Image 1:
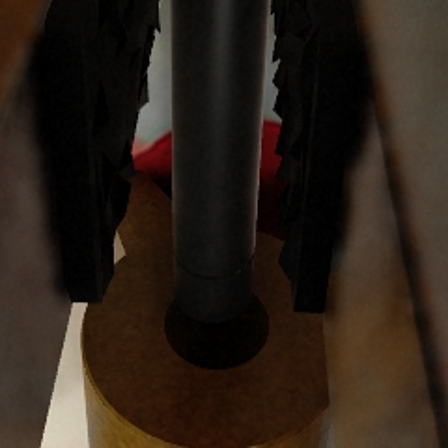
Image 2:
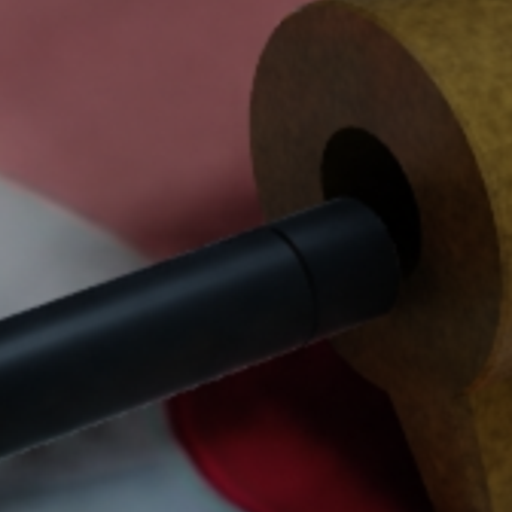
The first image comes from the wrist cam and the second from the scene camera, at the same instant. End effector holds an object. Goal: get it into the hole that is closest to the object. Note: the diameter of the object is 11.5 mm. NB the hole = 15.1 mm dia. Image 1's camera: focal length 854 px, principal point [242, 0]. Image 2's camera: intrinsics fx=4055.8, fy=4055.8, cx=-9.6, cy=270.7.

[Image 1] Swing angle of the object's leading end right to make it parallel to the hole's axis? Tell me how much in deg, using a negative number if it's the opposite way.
-1

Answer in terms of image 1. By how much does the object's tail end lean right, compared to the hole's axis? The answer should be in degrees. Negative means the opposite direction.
-1
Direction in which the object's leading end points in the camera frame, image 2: [0.83, -0.29, 0.47]
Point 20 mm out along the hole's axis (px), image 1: [221, 222]
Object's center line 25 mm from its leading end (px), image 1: [215, 167]

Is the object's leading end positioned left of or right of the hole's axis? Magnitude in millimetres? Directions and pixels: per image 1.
0.8 mm left

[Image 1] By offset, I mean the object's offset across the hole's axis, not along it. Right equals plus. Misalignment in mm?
-0.8 mm
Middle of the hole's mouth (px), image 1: [216, 322]
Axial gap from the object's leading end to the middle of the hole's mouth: 1.1 mm
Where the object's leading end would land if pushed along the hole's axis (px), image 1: [212, 296]
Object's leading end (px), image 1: [212, 291]

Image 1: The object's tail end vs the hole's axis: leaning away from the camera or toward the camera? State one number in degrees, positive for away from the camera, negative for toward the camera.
-1
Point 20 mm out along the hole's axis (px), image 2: [191, 273]
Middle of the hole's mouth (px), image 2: [370, 205]
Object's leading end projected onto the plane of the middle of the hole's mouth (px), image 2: [374, 252]

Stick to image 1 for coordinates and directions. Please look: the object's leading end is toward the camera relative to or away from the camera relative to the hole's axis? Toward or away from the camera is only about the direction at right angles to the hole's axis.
Away
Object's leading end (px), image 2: [364, 255]

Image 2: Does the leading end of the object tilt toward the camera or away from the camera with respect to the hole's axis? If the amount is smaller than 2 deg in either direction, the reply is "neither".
neither

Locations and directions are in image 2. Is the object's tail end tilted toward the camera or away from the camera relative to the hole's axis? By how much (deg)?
1 deg toward
